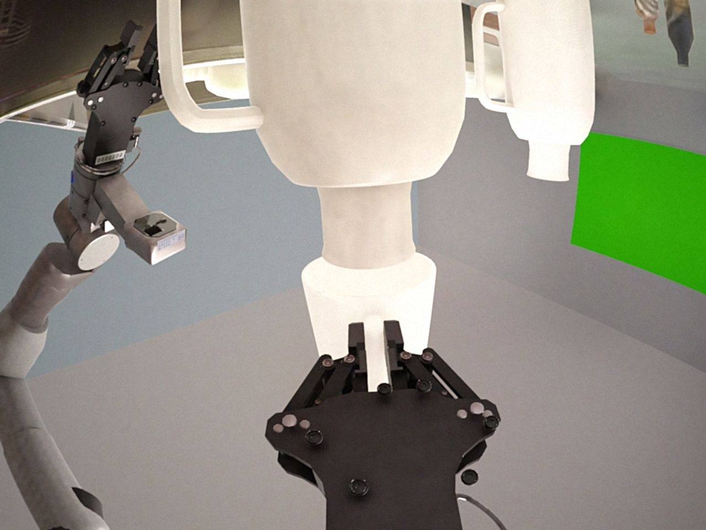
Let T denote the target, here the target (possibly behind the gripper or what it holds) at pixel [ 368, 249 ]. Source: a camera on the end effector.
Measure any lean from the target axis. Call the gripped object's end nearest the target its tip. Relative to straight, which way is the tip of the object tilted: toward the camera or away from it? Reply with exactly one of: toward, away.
away
